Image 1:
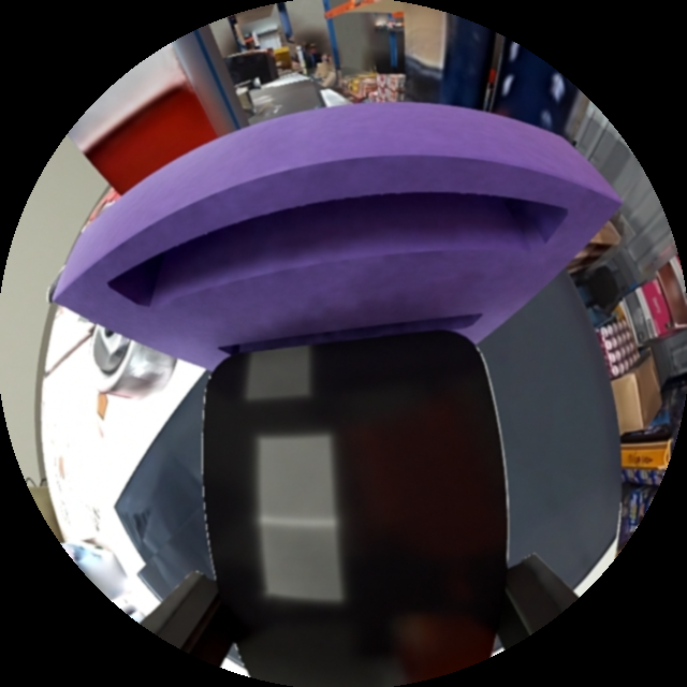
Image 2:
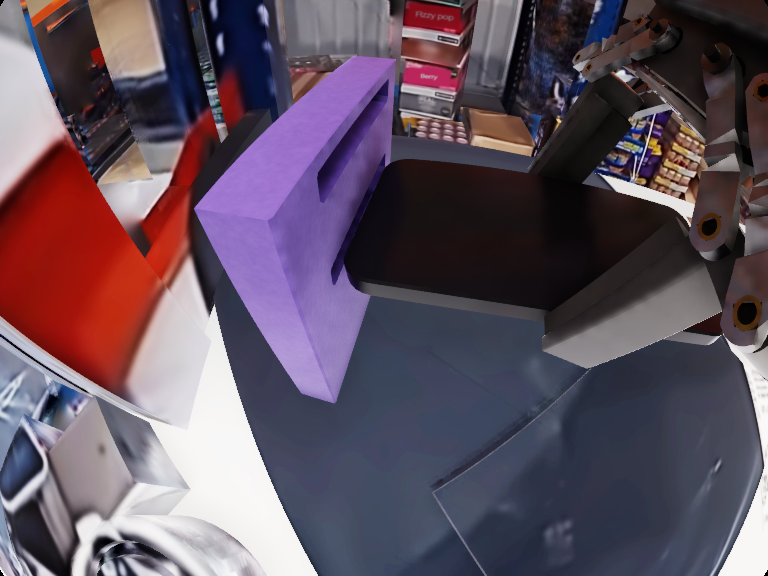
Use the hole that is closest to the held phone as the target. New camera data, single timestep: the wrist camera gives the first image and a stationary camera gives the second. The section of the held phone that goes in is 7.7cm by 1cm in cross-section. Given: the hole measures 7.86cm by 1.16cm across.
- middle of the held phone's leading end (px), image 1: (337, 345)
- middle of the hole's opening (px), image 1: (347, 336)
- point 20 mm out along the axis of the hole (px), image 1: (354, 408)
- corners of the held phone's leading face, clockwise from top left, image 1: (225, 351), (454, 324), (445, 339), (240, 363)
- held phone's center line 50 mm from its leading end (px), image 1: (351, 536)
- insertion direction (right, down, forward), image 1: [-0.09, -0.95, 0.31]
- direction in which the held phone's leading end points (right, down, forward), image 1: [-0.07, -0.90, 0.42]
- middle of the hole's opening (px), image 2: (363, 208)
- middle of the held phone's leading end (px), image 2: (367, 212)
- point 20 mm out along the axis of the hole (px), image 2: (408, 217)
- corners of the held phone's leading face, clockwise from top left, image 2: (385, 162), (386, 178), (344, 277), (339, 261)
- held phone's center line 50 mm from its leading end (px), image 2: (487, 226)
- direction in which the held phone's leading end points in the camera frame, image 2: [-0.96, -0.15, 0.22]
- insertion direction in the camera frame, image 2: [-0.97, -0.22, 0.11]
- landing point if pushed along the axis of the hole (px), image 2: (361, 211)
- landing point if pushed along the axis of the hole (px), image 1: (336, 336)
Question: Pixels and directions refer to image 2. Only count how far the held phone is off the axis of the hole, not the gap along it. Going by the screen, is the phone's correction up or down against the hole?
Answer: The correction is up on the screen.
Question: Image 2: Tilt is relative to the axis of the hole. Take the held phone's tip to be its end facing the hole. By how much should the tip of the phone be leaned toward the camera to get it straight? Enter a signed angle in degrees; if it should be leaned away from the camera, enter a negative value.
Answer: 5°
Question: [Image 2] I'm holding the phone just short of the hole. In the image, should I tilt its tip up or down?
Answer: Up
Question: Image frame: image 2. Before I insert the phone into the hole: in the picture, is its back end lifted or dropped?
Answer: Lifted
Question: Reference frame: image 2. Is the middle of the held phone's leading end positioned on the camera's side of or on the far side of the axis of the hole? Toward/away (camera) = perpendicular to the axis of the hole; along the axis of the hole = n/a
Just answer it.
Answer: camera's side
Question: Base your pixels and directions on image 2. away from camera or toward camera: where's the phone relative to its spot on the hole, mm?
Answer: toward camera, 3.1 mm
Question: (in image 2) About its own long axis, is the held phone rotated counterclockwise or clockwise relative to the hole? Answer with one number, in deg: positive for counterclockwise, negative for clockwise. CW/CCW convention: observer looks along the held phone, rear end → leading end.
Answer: 0
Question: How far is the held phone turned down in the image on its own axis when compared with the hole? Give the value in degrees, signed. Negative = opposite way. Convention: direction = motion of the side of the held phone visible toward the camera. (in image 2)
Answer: 0
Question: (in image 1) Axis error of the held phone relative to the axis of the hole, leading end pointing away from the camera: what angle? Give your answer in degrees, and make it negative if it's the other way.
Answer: 7
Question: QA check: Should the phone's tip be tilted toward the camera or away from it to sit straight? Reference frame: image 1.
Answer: The tip should be tilted 7° toward the camera.
